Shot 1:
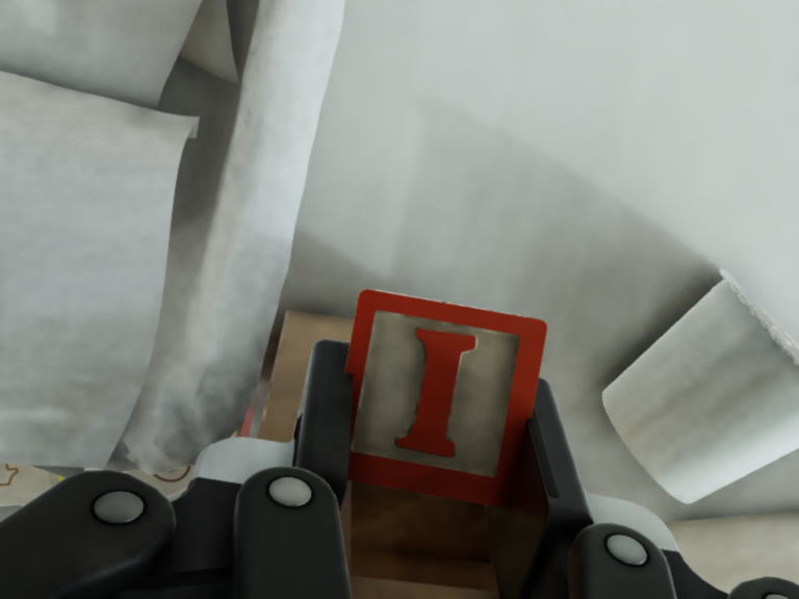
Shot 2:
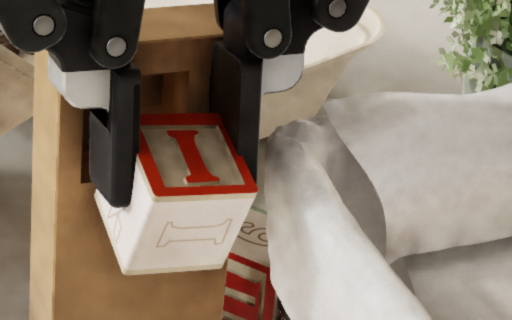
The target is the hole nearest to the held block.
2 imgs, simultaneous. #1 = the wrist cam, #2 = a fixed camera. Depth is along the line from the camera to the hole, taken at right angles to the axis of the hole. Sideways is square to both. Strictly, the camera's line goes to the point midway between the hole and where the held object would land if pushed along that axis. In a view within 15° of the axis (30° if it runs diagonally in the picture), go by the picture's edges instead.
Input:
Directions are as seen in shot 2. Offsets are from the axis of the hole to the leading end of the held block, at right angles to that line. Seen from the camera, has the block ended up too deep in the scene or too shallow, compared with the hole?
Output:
Too deep
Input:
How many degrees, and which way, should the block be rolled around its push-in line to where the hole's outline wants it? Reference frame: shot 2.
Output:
6° counterclockwise.
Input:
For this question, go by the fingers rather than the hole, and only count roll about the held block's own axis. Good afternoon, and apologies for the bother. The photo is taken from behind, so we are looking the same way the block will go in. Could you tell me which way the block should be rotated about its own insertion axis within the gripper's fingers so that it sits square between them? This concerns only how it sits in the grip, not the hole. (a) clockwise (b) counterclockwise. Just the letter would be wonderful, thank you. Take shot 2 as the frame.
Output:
b
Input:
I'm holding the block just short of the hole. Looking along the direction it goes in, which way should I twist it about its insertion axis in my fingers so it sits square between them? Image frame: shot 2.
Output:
Counterclockwise
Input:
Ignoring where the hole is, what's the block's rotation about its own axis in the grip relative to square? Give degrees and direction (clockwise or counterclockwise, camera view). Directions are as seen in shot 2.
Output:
7° clockwise
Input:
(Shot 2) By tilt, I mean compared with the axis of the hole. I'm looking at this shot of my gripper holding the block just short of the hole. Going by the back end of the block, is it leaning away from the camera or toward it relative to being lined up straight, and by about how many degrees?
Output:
Away from the camera, 14°
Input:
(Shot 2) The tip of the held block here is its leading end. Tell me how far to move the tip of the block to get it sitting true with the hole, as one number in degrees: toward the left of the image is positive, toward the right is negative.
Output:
12°
